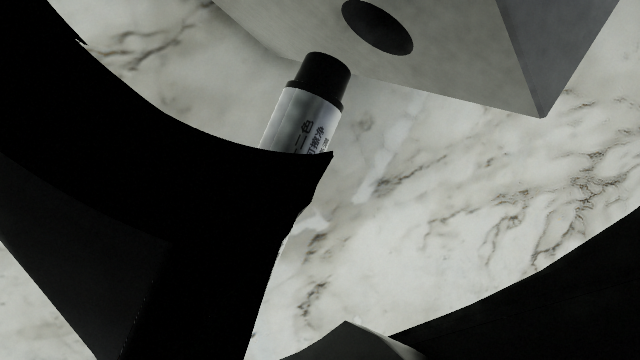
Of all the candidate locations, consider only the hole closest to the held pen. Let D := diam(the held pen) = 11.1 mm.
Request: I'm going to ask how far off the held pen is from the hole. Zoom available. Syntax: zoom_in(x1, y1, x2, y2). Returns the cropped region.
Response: zoom_in(240, 0, 440, 200)
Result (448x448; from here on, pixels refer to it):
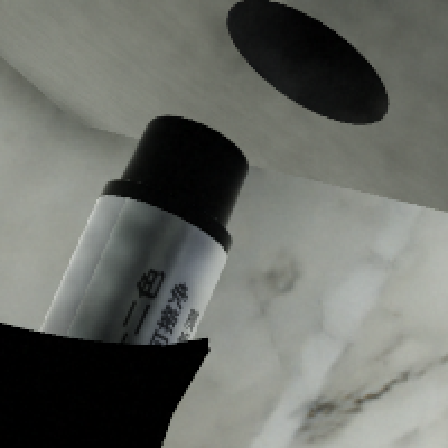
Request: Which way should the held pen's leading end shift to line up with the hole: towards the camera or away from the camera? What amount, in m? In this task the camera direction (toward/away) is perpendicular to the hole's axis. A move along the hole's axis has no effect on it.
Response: Towards, 0.008 m
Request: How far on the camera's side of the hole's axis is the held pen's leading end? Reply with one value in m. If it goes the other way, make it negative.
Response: -0.008
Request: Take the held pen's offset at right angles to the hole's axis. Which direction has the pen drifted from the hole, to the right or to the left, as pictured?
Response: It has drifted to the left.
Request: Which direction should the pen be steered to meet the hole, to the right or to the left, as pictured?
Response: It should be steered to the right.
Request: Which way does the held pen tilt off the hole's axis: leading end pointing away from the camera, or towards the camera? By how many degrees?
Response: Away, 5°
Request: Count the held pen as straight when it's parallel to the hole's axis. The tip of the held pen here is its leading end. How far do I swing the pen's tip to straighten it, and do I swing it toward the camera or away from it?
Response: 5°, toward the camera
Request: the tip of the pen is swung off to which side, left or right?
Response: left
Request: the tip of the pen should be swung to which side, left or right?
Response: right
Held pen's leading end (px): (200, 144)
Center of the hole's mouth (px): (306, 66)
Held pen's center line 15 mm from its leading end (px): (125, 315)
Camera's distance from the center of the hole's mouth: 6.0 cm
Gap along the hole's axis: 0.006 m
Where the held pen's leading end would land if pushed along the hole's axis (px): (242, 75)
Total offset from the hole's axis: 0.009 m
